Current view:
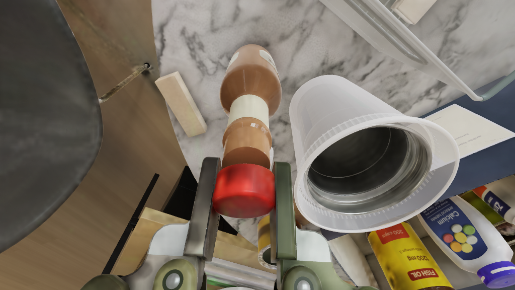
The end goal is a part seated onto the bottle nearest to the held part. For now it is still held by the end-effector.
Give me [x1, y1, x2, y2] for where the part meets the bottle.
[180, 110, 300, 230]
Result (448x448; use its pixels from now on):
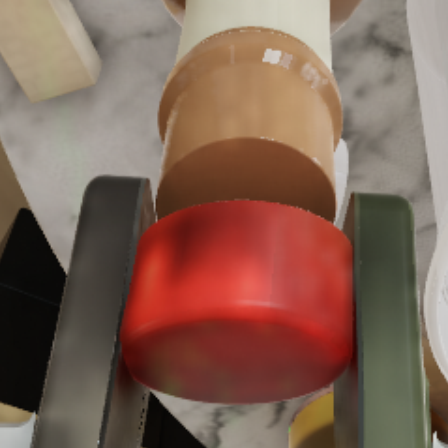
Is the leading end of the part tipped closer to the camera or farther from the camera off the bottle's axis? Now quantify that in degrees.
closer, 18°
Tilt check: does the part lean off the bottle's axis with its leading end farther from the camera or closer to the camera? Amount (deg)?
closer, 18°
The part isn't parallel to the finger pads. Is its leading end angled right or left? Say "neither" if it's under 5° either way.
neither
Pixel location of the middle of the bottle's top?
(246, 211)
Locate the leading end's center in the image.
(244, 260)
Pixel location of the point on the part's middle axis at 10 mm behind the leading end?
(240, 346)
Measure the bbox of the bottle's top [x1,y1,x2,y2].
[155, 137, 338, 277]
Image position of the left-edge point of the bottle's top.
(153, 210)
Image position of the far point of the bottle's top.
(244, 278)
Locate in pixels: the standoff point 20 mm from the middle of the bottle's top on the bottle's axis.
(243, 338)
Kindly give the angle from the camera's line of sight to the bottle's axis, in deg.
40°
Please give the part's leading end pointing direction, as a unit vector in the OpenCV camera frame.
[0.01, -0.79, 0.61]
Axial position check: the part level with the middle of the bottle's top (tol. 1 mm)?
no
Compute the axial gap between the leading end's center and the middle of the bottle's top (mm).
10 mm
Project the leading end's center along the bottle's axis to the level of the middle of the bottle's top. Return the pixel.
(246, 201)
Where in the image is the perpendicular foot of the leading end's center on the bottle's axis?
(245, 271)
